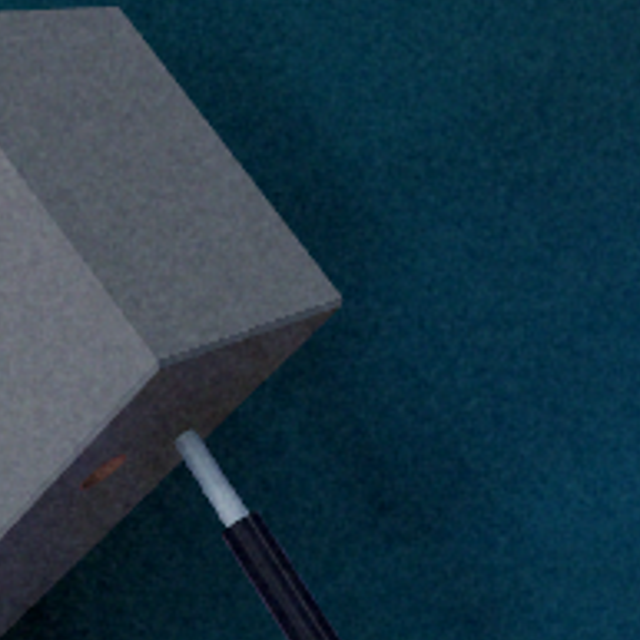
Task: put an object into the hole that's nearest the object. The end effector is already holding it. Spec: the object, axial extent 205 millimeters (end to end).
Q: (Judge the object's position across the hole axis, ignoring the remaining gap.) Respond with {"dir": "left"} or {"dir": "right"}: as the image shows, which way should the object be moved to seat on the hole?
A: {"dir": "left"}
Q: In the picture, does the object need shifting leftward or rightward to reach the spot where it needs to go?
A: It needs shifting leftward.
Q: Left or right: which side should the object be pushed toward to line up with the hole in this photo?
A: left
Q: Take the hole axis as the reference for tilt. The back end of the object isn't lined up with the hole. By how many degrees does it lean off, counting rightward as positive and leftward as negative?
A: -4°
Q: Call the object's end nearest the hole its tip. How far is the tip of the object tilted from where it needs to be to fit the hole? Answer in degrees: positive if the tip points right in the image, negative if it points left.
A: +4°
